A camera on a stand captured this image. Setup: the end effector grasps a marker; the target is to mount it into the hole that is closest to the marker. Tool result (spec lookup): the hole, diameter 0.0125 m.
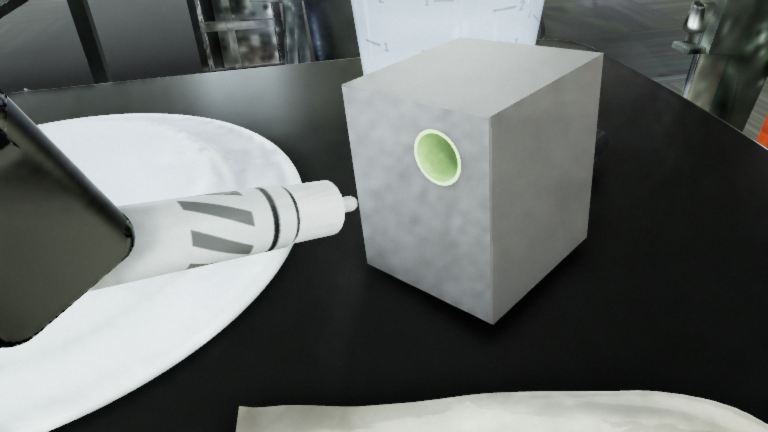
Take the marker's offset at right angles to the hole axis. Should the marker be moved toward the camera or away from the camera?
away from the camera
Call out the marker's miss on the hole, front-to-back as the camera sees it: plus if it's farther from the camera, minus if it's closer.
-1.6 mm
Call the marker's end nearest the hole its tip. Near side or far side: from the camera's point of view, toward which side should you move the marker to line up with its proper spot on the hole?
Far side
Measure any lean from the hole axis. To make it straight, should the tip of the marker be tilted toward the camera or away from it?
The tip should be tilted 7° toward the camera.
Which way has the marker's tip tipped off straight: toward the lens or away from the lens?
Away from the lens, by 7°.
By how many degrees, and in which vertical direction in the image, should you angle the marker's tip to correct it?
15° up
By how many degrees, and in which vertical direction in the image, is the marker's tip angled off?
15° down
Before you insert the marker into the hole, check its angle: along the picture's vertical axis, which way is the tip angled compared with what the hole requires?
Down
